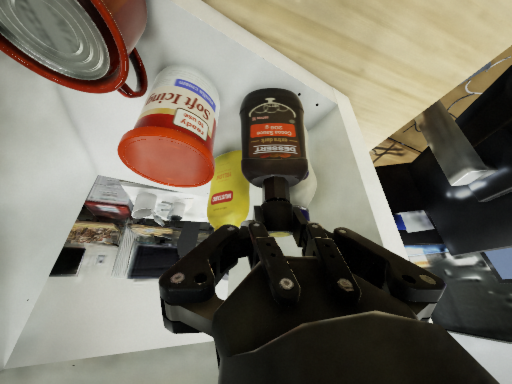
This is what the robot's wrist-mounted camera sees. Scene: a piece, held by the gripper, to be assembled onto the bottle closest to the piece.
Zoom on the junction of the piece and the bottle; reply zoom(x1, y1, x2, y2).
zoom(230, 160, 330, 260)
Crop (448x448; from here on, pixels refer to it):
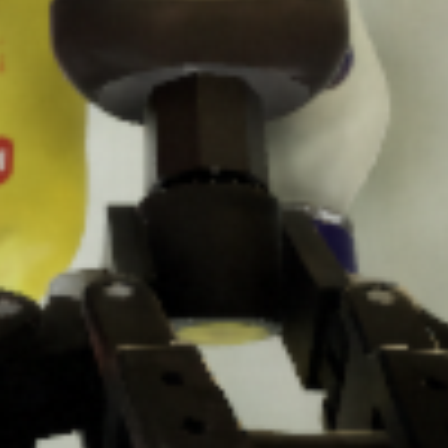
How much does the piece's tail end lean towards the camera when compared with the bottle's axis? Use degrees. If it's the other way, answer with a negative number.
-1
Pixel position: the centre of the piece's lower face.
(206, 210)
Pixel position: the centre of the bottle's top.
(207, 193)
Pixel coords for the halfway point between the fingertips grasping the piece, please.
(200, 248)
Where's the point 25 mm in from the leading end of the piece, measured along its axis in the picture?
(212, 327)
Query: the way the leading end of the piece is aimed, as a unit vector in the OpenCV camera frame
[0.00, -0.90, 0.44]
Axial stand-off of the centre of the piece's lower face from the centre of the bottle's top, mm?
2.4 mm
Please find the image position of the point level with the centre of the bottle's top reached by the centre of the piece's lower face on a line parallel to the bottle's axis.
(205, 200)
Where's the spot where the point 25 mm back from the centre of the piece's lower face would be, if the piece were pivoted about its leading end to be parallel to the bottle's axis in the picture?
(212, 326)
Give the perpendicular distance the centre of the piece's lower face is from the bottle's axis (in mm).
3.6 mm
